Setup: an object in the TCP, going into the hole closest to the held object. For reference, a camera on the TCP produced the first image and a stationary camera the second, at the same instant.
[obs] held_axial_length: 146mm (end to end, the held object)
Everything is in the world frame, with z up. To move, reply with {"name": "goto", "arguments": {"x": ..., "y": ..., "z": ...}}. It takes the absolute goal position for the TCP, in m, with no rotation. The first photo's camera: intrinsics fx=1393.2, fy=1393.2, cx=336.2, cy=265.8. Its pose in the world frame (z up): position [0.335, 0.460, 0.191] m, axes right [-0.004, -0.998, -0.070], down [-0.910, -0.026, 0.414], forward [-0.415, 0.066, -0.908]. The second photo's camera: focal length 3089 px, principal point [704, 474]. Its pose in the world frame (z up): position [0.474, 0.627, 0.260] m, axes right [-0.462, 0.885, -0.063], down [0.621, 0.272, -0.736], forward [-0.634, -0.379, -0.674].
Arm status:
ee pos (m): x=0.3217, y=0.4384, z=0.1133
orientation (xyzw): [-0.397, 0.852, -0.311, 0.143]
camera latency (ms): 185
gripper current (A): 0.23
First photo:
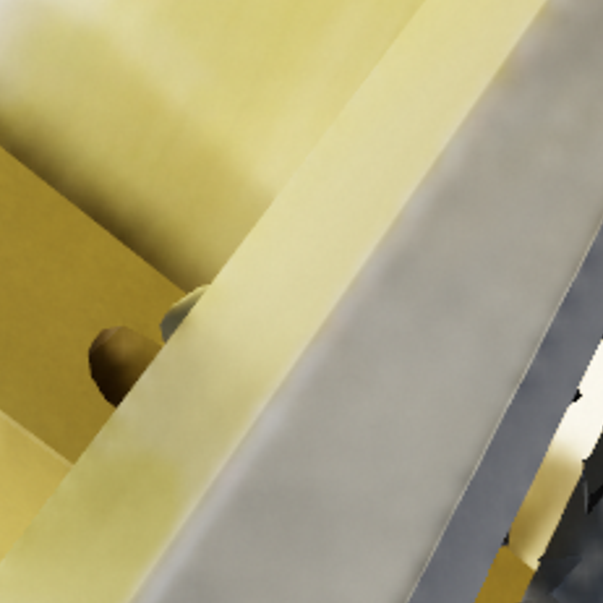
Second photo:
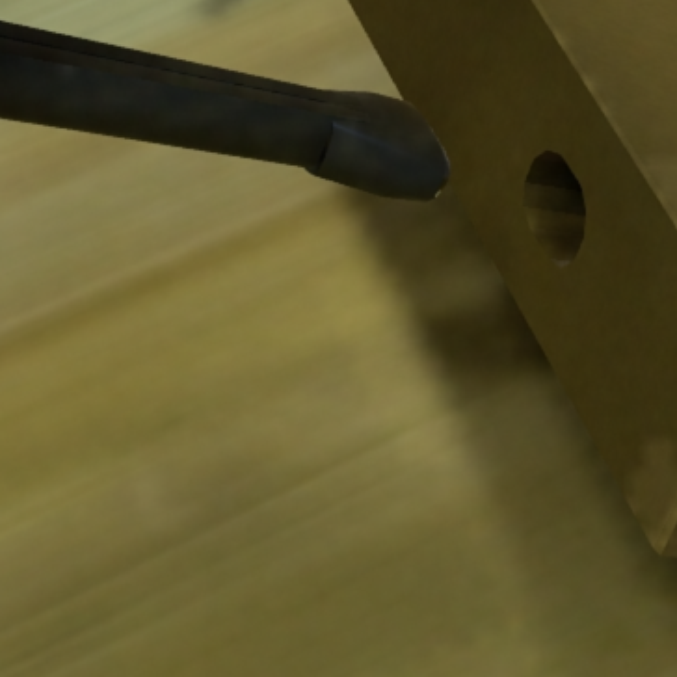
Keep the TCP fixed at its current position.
{"name": "goto", "arguments": {"x": 0.3217, "y": 0.4384, "z": 0.1133}}
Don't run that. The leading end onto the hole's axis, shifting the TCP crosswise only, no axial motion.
{"name": "goto", "arguments": {"x": 0.3235, "y": 0.4382, "z": 0.1105}}
